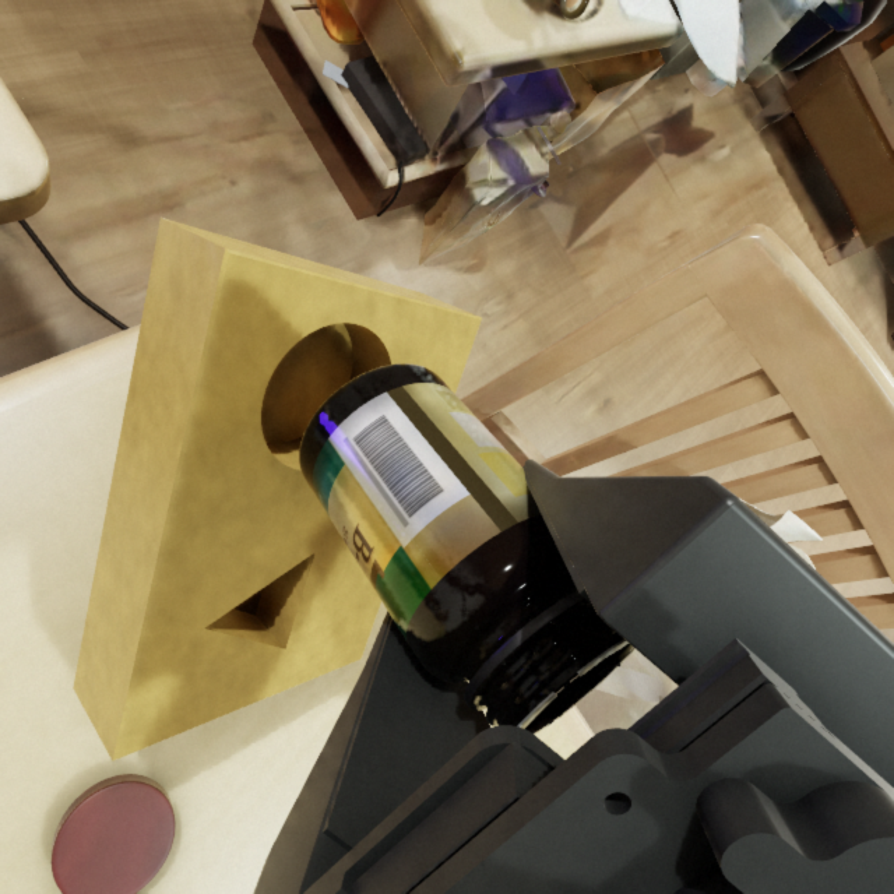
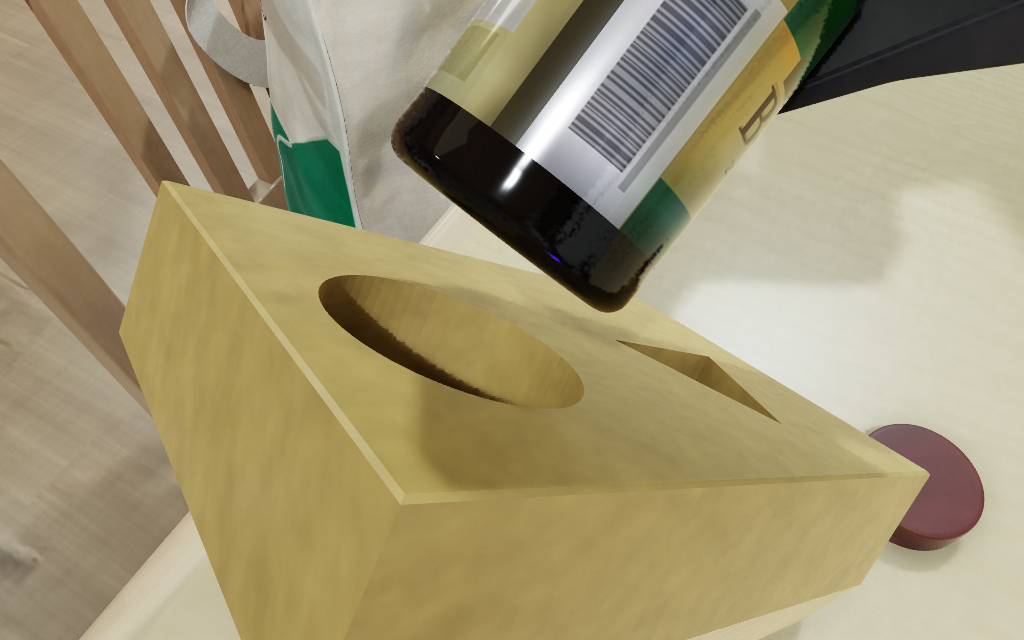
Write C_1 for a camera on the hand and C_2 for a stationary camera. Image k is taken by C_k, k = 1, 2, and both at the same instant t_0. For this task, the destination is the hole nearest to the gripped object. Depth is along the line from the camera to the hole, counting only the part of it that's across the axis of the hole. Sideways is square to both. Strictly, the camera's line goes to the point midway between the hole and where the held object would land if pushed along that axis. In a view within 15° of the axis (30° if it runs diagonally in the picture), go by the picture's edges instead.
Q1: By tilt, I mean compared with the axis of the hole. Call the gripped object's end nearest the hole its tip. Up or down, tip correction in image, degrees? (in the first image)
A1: Down 15.9°
